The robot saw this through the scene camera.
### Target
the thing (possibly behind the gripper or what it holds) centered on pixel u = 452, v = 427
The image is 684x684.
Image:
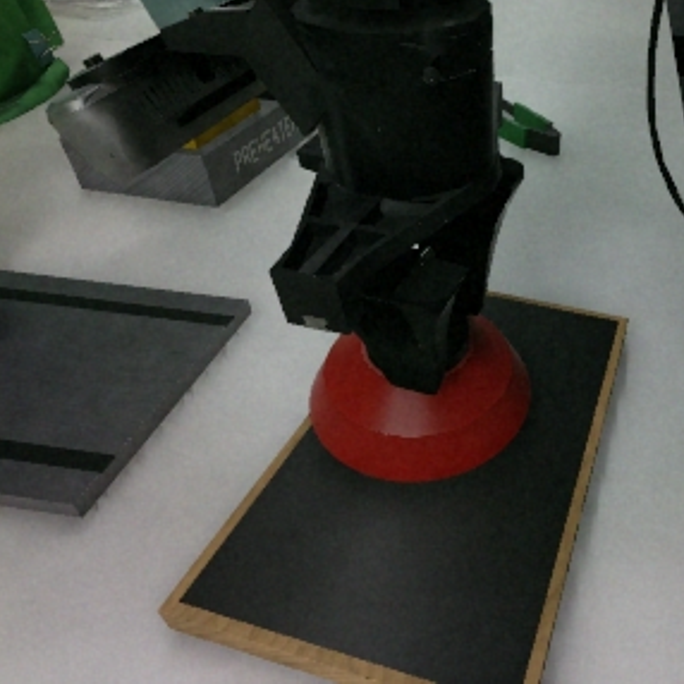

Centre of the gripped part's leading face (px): [422, 388]
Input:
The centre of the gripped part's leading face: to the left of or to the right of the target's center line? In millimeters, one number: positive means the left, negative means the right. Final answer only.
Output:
12.8
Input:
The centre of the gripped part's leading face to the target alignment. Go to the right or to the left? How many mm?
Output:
Right, 12.8 mm
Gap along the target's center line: 13.1 mm
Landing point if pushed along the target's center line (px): [424, 406]
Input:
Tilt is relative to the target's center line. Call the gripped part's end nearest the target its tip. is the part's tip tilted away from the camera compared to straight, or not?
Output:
yes
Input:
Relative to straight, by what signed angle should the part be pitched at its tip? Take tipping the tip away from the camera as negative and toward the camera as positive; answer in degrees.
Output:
+5°
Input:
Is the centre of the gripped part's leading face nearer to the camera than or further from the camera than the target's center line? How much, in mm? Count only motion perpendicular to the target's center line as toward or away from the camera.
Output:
Further, 15.5 mm
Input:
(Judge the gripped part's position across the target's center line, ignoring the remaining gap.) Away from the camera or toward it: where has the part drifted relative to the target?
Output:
Away from it
